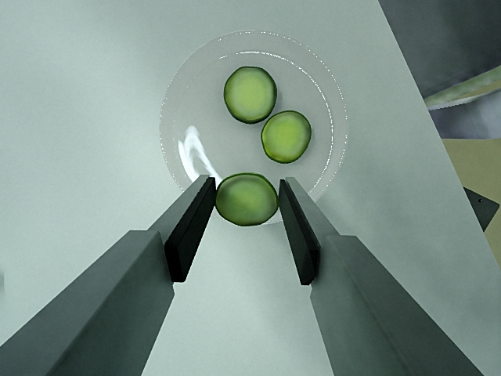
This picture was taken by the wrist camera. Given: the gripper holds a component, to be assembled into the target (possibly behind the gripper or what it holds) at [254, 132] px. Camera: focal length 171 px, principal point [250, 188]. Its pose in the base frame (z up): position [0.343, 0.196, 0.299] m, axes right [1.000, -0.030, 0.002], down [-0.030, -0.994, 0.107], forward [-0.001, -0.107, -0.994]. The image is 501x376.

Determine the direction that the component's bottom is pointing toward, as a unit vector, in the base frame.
[0.02, 0.39, -0.92]
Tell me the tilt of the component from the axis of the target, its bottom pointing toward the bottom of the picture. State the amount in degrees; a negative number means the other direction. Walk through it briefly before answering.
Bottom at [247, 198]
10 mm back along its center line: [247, 210]
If it were straight, that would be at [247, 202]
The difference has a component of 8.8 px toward the bottom of the picture
At about 2.24 px/mm, that's 8.8 / 2.24 = 3.9 mm
Its rear end leans asin(3.9 / 10) = 23° that way, so its bottom points toward the top of the picture
Final answer: -23
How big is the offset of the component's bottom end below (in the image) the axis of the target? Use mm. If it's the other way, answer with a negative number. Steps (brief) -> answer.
Bottom at [247, 198], target at [254, 132]
Gap along the axis ≈ 14.0 mm
Pushed straight in, it lands at [248, 194]
Its miss has a component of 61.5 px toward the bottom of the picture
Scale that way ≈ 1.79 px/mm
Offset = 61.5 / 1.79 = 34.4 mm
Final answer: 34.4
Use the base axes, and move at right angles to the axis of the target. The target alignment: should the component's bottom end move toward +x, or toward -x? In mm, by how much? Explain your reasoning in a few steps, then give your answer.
Move to the right ≈ 3.3 mm, along [1.00, -0.03, 0.00]
Move toward the bottom of the picture ≈ -34.4 mm, along [-0.03, -1.00, 0.00]
x: 3.3 × 1.0 + -34.4 × -0.03 = 4.3 mm
Final answer: 4.3 mm +x
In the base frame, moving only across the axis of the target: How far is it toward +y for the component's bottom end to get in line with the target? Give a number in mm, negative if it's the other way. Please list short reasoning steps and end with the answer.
Move to the right ≈ 3.3 mm, along [1.00, -0.03, 0.00]
Move toward the bottom of the picture ≈ -34.4 mm, along [-0.03, -1.00, 0.00]
y: 3.3 × -0.03 + -34.4 × -1.0 = 34.3 mm
Final answer: 34.3
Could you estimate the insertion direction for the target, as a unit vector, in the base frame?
[0.00, 0.00, -1.00]
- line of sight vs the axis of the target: 12 degrees
